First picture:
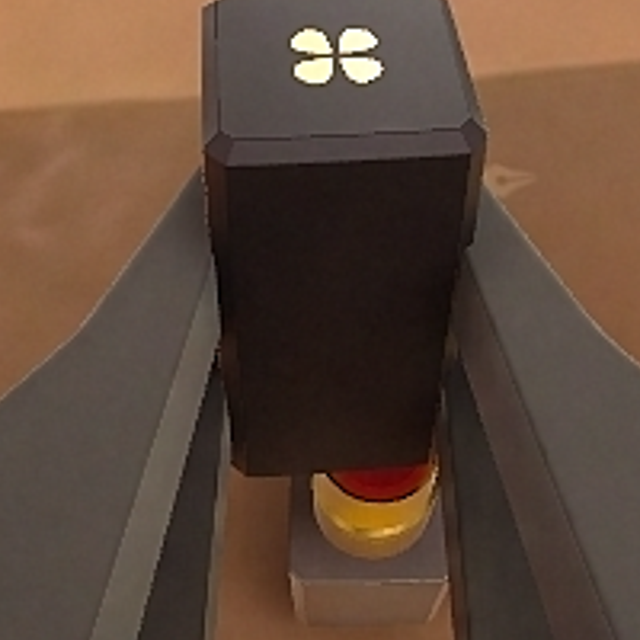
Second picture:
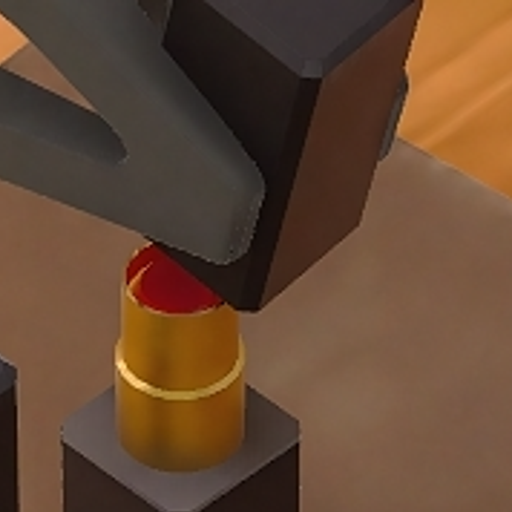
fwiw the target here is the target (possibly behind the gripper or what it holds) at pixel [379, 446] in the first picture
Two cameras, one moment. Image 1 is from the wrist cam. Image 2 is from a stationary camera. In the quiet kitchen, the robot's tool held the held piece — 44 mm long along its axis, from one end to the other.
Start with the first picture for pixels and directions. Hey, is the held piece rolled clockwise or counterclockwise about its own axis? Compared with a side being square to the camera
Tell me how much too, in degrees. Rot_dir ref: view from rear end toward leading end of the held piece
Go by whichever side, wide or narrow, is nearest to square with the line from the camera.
counterclockwise, 6 deg

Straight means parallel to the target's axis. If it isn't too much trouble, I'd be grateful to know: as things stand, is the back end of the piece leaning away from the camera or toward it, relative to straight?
Away

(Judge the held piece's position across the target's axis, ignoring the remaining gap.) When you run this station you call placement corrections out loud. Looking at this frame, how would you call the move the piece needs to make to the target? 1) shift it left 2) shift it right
2

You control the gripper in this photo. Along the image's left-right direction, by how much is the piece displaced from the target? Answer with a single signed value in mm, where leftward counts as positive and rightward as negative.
+5.7 mm

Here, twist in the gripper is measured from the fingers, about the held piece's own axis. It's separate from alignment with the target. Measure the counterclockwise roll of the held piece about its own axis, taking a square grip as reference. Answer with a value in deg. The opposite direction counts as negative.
5

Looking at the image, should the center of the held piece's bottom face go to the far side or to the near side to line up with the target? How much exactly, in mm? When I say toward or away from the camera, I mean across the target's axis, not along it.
near side, 3.3 mm

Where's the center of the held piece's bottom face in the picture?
(328, 388)

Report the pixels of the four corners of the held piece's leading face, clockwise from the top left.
(223, 316), (414, 305), (444, 463), (230, 478)

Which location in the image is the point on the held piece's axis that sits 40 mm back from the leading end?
(335, 94)

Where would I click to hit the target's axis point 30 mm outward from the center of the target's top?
(393, 335)

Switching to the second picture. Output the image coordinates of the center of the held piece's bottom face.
(238, 212)

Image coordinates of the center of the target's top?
(180, 276)

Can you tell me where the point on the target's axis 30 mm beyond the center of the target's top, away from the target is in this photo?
(179, 75)

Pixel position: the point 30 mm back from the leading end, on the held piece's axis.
(283, 47)

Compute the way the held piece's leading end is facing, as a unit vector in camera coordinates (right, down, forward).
[-0.13, 0.55, 0.82]

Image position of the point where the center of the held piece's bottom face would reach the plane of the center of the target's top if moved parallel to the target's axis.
(238, 268)

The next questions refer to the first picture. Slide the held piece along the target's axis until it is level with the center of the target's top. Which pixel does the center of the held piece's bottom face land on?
(328, 416)

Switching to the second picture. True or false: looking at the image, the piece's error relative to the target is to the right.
True
